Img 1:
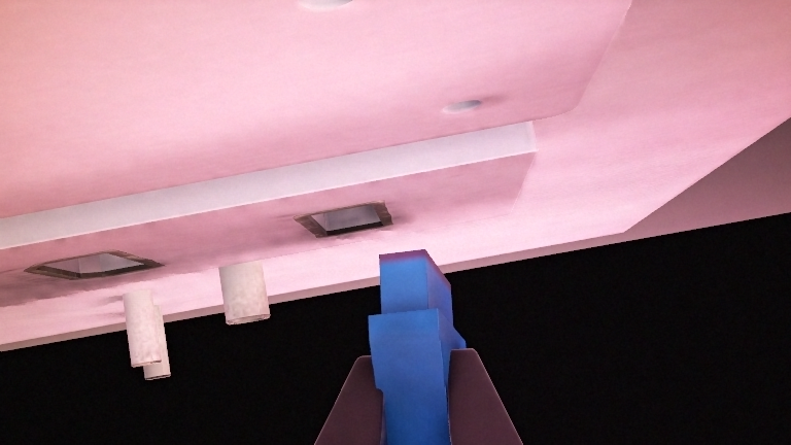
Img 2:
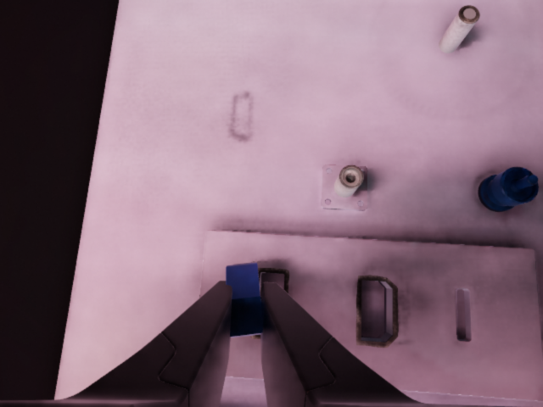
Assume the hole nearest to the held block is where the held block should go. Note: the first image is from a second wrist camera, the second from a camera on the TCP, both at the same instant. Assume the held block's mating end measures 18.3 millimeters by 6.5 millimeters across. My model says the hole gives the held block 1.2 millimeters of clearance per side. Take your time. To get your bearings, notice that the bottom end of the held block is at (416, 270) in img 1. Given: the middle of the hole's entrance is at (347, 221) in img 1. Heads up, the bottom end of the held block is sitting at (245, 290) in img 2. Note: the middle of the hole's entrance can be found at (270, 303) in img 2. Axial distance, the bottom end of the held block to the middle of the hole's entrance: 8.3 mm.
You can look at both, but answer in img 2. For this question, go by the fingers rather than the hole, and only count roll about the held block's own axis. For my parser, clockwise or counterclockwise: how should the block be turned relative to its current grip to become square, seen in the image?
clockwise
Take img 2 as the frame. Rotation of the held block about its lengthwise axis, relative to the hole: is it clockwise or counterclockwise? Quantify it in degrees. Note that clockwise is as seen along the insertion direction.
Counterclockwise, 9 degrees
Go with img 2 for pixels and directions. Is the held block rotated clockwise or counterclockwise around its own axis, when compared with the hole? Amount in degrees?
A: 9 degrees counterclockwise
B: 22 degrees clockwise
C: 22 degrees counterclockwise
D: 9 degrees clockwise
A
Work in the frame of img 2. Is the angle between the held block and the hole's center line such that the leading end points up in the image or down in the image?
Up
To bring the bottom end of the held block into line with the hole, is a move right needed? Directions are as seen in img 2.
Yes
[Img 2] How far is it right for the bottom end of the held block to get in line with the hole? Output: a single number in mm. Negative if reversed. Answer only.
8.0
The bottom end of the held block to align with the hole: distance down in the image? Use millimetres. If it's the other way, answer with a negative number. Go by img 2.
4.4
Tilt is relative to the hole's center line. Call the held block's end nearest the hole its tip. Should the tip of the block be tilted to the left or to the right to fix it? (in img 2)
The tip should be tilted to the right.
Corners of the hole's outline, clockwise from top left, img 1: (306, 216), (372, 204), (383, 225), (326, 235)
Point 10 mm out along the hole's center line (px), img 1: (359, 290)
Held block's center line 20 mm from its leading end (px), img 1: (424, 409)
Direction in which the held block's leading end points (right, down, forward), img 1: [-0.04, -0.94, 0.34]
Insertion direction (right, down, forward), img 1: [-0.17, -0.97, 0.14]
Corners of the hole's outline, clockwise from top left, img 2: (260, 271), (285, 273), (281, 335), (255, 333)
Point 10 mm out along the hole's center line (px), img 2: (269, 304)
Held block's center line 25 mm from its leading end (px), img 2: (245, 314)
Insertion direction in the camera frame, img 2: [0.04, 0.20, 0.98]
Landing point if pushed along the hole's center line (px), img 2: (247, 290)
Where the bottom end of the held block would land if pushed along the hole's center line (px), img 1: (406, 214)
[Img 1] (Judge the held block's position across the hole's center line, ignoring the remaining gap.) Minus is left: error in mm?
8.5 mm
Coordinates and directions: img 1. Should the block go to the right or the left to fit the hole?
It should go to the left.
